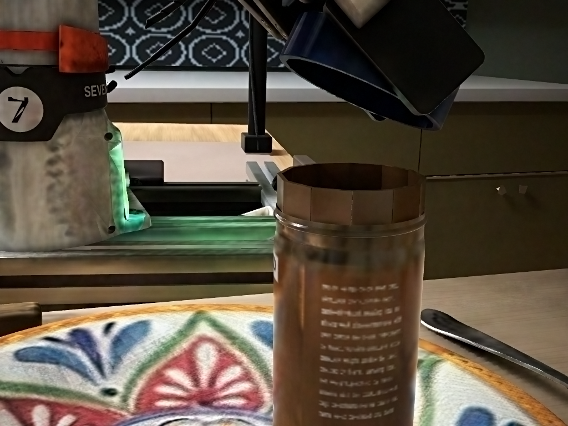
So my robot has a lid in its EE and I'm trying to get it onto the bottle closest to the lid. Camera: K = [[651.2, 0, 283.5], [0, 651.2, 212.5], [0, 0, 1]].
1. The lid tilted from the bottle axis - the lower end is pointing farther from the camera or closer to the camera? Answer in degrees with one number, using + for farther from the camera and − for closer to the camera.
-13

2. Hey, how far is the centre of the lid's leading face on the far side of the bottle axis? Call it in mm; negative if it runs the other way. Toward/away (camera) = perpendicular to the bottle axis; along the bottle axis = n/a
-2.2

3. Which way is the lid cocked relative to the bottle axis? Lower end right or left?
Left

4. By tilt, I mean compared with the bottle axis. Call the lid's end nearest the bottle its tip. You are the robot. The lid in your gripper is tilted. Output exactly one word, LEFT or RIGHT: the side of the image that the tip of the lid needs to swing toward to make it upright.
RIGHT
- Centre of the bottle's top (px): (351, 174)
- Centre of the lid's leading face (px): (359, 94)
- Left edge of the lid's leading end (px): (279, 59)
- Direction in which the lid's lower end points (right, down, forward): [-0.41, 0.91, 0.06]
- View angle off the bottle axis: 79°
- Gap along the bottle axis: 23.9 mm
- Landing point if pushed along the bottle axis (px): (354, 175)
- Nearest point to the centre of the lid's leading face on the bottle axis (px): (355, 93)
